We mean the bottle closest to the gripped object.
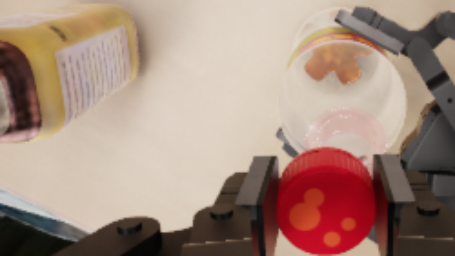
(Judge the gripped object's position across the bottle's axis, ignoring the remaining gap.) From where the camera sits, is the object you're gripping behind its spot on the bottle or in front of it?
In front

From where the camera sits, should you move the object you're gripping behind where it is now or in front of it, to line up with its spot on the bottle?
Behind

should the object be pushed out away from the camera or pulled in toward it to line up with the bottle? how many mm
pushed out away from the camera, 3.8 mm

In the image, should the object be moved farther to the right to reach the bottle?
Yes
